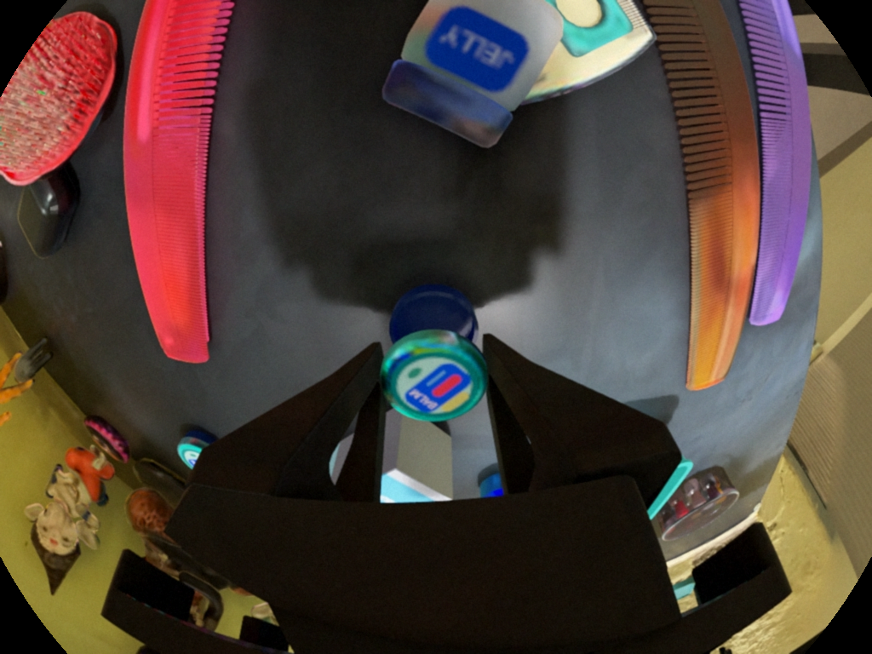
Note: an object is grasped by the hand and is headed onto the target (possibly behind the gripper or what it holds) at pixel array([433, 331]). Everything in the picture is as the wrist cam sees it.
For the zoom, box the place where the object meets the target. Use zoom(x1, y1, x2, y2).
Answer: zoom(350, 240, 560, 450)
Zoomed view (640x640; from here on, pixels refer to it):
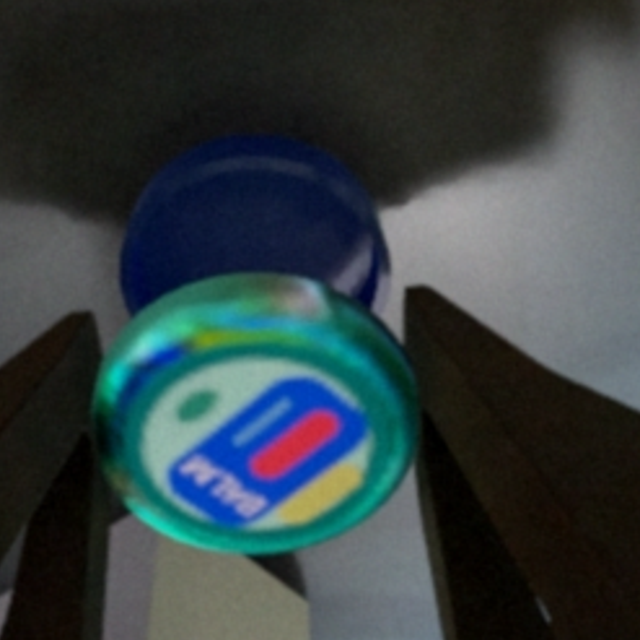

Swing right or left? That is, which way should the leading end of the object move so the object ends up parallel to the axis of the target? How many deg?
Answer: 2° right

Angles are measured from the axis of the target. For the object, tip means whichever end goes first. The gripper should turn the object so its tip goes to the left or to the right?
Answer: So the tip goes to the right.

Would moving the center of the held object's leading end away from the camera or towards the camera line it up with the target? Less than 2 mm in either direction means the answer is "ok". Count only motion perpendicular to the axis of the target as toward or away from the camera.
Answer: towards

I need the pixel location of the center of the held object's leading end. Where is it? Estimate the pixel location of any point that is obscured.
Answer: (256, 409)

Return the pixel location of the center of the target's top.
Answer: (254, 280)

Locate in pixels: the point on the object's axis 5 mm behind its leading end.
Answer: (256, 439)

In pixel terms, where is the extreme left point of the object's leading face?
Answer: (95, 406)

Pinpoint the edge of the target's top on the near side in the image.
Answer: (258, 155)

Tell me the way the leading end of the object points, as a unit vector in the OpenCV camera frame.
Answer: [-0.02, -0.53, 0.85]

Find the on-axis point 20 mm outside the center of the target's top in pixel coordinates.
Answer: (251, 379)

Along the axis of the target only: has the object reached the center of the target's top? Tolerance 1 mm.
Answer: no

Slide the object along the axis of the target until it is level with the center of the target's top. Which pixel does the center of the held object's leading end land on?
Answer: (258, 307)
